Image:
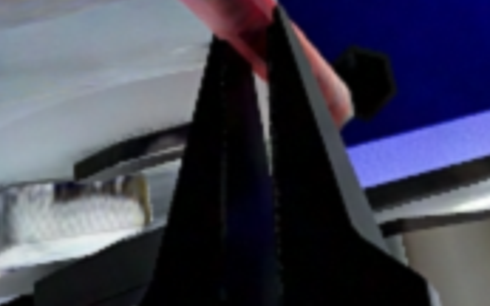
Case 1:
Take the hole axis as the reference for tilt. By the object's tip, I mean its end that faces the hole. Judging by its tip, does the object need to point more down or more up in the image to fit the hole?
up
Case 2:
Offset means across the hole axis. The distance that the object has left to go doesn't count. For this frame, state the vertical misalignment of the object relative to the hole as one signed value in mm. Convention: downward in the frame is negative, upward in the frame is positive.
-4.0 mm
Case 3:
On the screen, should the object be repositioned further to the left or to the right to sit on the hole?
It should be repositioned further to the right.
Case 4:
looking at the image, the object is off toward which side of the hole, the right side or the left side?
the left side
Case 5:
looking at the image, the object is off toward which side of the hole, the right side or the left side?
the left side
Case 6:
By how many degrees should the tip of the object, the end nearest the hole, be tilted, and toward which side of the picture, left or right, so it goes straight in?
8.9° to the left
